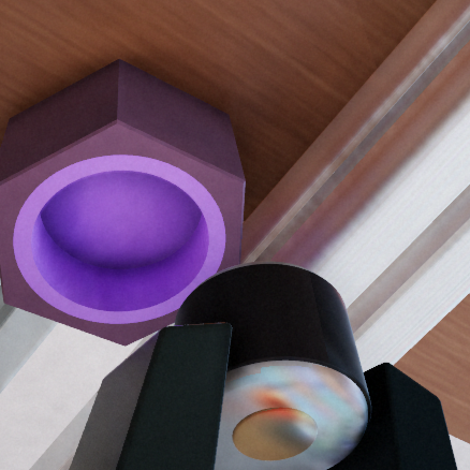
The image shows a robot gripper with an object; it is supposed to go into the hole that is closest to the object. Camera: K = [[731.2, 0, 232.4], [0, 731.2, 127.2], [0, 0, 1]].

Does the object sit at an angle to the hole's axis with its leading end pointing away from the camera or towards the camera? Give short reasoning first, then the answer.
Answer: If it were straight, the object would be seen about 44° from end-on
It's seen about 48° from end-on
Its rear end leans 48 - 44 = 4° away from the camera, so its leading end points towards the camera
Answer: Towards
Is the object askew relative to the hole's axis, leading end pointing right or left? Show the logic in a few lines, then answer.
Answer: Leading end at [259, 317]
20 mm back along its center line: [271, 409]
If it were straight, that would be at [278, 402]
The difference has a component of 6.6 px left
At about 6.01 px/mm, that's 6.6 / 6.01 = 1.1 mm
Its rear end leans asin(1.1 / 20) = 3° that way, so its leading end points right
Answer: Right
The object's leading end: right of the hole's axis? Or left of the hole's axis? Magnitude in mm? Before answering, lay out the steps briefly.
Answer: Leading end at [259, 317], hole at [121, 245]
Gap along the axis ≈ 26.5 mm
Pushed straight in, it lands at [241, 232]
Its miss has a component of 120.5 px right
Scale that way ≈ 4.59 px/mm
Offset = 120.5 / 4.59 = 26.3 mm
Answer: 26.3 mm right
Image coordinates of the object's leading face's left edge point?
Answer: [178, 323]
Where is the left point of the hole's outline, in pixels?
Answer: [32, 254]
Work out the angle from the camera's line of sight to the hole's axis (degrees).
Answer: 38
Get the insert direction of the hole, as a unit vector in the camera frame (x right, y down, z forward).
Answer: [-0.12, -0.48, 0.87]
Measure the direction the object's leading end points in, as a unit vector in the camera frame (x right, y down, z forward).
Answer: [-0.07, -0.55, 0.83]
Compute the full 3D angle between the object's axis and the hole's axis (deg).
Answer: 5
